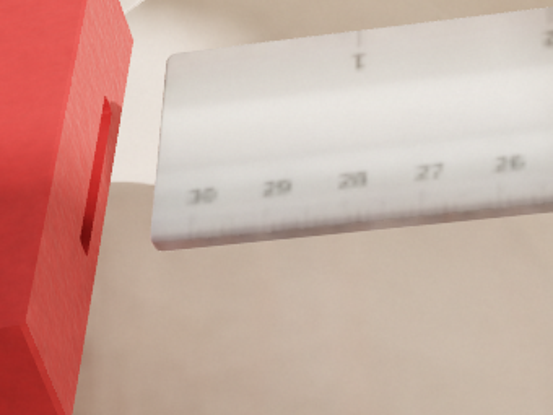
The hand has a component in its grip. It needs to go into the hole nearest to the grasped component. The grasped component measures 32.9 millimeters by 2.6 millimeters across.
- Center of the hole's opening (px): (96, 173)
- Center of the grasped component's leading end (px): (159, 151)
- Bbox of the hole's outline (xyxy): [79, 93, 112, 258]
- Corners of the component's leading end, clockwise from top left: (164, 52), (169, 64), (153, 255), (148, 243)
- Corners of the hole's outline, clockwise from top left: (105, 93), (112, 111), (87, 258), (79, 240)
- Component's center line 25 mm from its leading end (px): (342, 130)
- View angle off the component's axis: 76°
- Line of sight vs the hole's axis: 75°
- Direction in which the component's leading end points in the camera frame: [-0.95, 0.10, 0.29]
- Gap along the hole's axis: 12.5 mm
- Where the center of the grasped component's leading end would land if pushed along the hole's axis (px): (71, 167)
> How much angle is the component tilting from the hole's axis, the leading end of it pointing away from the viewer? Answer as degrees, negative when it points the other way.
0
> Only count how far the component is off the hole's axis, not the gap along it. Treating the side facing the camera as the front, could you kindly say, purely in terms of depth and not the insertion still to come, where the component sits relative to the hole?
In front of it
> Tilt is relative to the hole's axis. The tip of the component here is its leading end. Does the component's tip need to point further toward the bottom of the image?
Yes
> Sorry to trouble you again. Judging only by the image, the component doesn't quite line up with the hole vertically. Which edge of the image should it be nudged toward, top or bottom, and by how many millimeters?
Bottom, 1.4 mm
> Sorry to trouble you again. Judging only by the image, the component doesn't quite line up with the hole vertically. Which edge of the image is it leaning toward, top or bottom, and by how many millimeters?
Top, 1.4 mm
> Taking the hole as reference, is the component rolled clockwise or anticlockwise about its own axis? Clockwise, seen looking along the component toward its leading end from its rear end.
Anticlockwise
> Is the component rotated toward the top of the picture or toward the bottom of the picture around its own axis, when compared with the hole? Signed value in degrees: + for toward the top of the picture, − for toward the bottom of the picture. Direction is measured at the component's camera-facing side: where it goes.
-14
